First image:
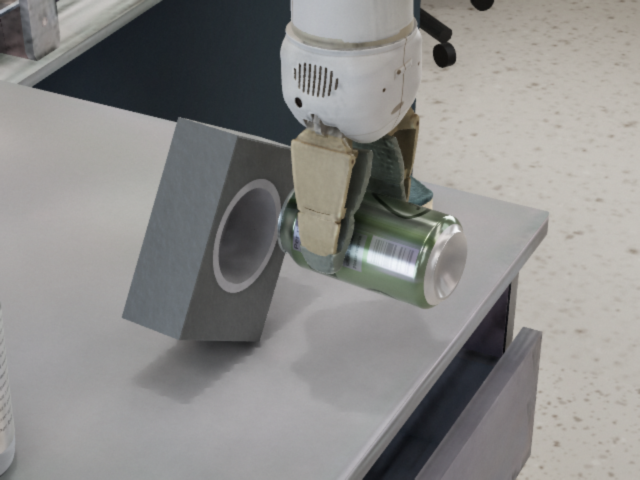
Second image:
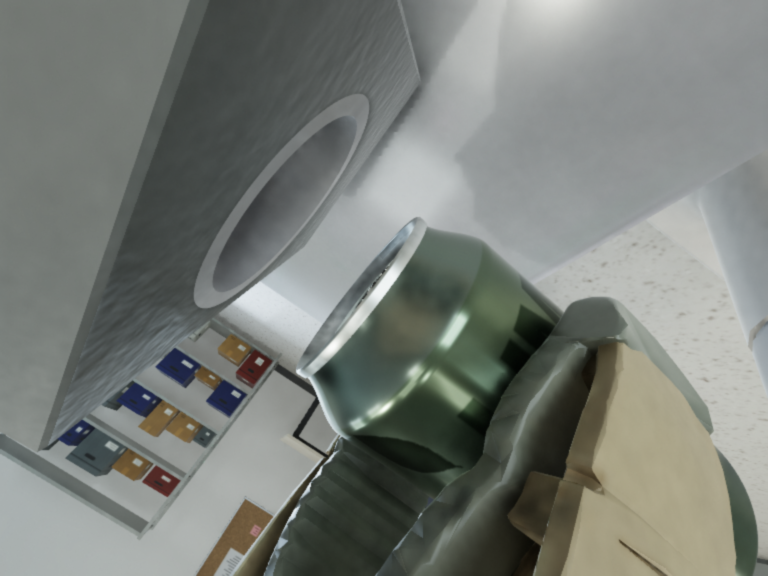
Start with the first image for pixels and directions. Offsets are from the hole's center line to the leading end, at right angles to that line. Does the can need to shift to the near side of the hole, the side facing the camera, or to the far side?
near
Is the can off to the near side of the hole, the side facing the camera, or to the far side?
far
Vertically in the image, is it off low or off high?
High
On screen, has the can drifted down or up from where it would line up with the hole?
Up
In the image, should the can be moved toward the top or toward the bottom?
Bottom
